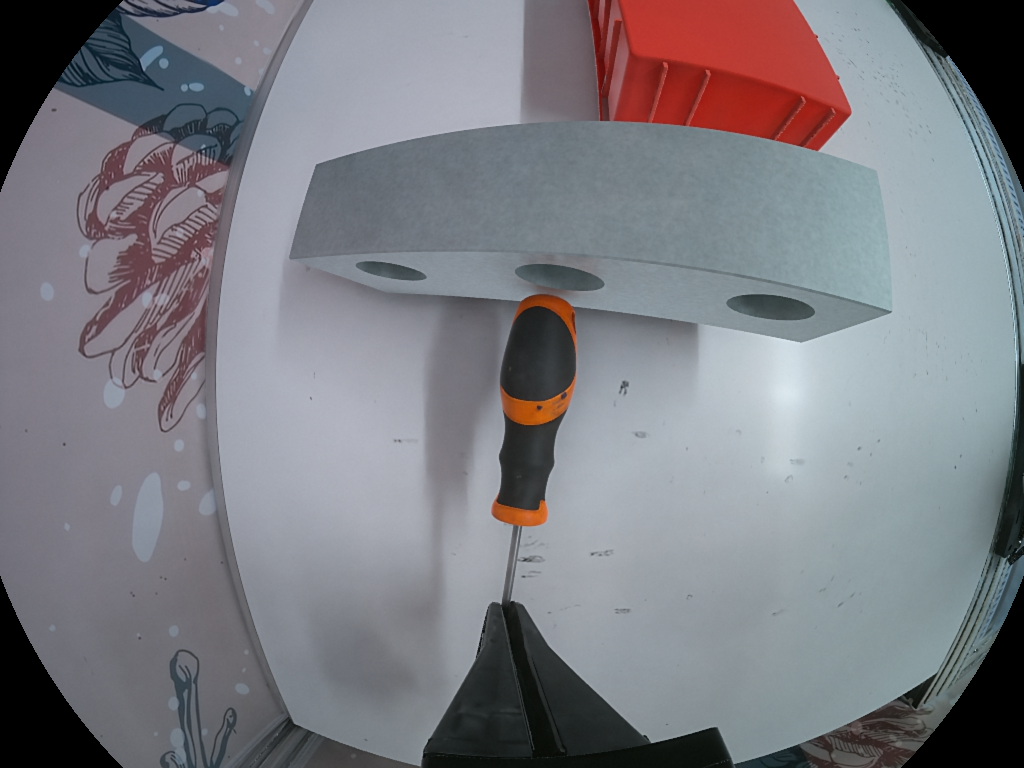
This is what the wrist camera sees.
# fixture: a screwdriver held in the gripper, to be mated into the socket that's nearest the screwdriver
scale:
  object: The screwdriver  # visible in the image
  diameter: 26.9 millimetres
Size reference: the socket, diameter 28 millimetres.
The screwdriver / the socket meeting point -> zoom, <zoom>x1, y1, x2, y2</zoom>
<zoom>390, 220, 740, 570</zoom>
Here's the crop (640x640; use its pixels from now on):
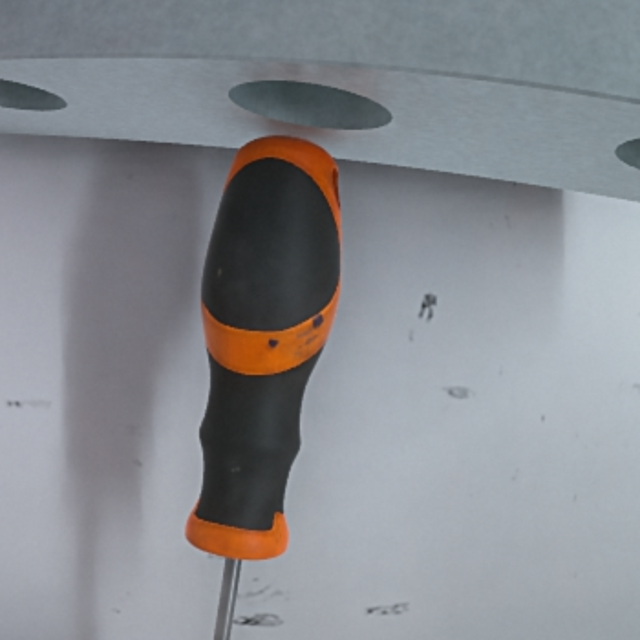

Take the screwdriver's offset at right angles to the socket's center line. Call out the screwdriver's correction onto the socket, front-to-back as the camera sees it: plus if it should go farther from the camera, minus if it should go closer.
-22.0 mm

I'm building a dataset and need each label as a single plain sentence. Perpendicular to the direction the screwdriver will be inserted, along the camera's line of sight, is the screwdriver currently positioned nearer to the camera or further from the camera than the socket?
It is positioned further from the camera.

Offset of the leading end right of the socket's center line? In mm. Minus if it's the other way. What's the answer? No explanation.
-2.8

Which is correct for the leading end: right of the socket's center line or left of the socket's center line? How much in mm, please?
Left, 2.8 mm

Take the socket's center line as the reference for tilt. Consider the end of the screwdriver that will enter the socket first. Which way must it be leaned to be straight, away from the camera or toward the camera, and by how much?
Toward the camera, 5.1°

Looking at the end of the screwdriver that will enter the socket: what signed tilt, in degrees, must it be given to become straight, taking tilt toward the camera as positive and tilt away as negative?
5.1°
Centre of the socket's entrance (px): (309,107)
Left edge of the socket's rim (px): (226,95)
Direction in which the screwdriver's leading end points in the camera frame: [0.14, -0.99, 0.05]
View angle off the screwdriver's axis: 73.2°
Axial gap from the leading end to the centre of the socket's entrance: 1.6 mm
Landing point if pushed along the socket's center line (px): (290,132)
